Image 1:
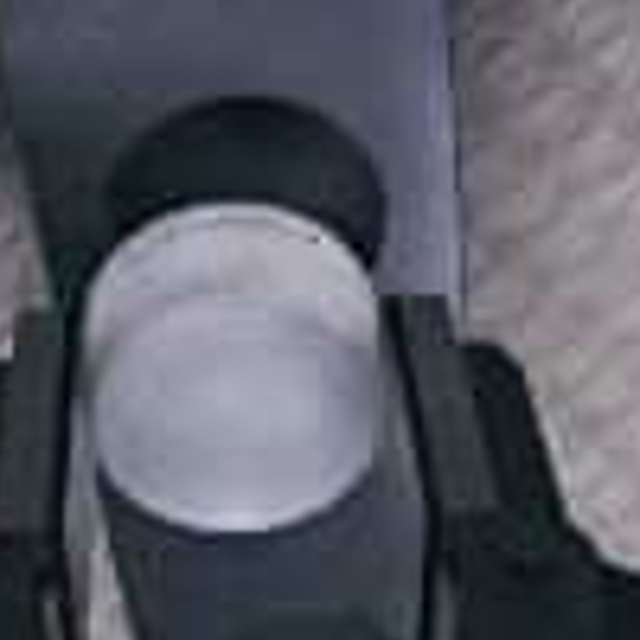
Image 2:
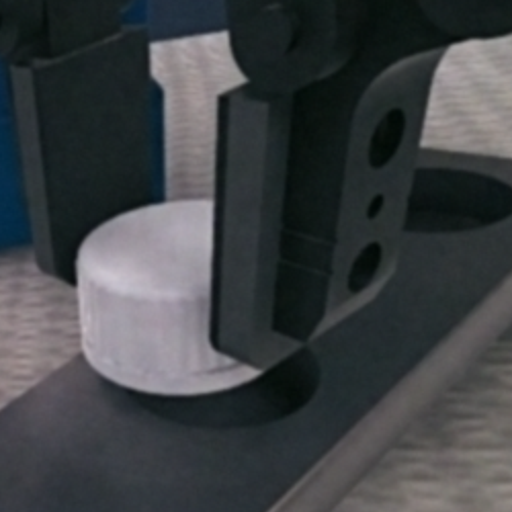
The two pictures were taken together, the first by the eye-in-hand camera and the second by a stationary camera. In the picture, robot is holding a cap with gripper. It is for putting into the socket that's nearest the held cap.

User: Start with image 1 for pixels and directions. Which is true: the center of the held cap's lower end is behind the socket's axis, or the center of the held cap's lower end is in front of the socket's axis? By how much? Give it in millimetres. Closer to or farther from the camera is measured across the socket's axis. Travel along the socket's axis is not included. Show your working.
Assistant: Image 1: leading end at (231, 324), socket at (243, 224)
Image 2: leading end at (179, 337), socket at (216, 368)
Let g be the gap along the axis, d the offset away from image 1's camera, and s the offset to the right in image 1
s ≈ -2.2 mm
In image 1 it looks 11.0 mm out along the axis: 0.53 g + 0.85 d + 0.01 s = 11.0
In image 2 it looks 5.1 mm out along the axis: 0.8 g - 0.48 d - 0.35 s = 5.1
Solving: g = 9.6 mm, d = 7.0 mm
So: 7.0 mm behind

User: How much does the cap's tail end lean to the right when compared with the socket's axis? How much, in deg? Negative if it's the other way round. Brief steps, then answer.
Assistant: Leading end at (231, 324)
10 mm back along its center line: (233, 378)
If it were straight, that would be at (234, 378)
The difference has a component of 1.0 px to the left
At about 9.4 px/mm, that's 1.0 / 9.4 = 0.1 mm
Its tail end leans asin(0.1 / 10) = 1° that way, so its leading end points to the right
So: -1
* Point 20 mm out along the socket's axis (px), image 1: (251, 325)
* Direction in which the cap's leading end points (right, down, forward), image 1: [-0.07, -0.63, 0.77]
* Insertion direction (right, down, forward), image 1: [-0.08, -0.63, 0.77]
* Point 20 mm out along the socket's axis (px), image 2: (220, 269)
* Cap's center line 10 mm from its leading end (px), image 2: (179, 285)
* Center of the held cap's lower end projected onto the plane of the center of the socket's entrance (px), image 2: (179, 382)
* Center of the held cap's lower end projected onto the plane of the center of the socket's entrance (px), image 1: (227, 277)

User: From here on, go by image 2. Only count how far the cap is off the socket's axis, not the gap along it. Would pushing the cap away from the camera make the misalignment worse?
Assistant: No
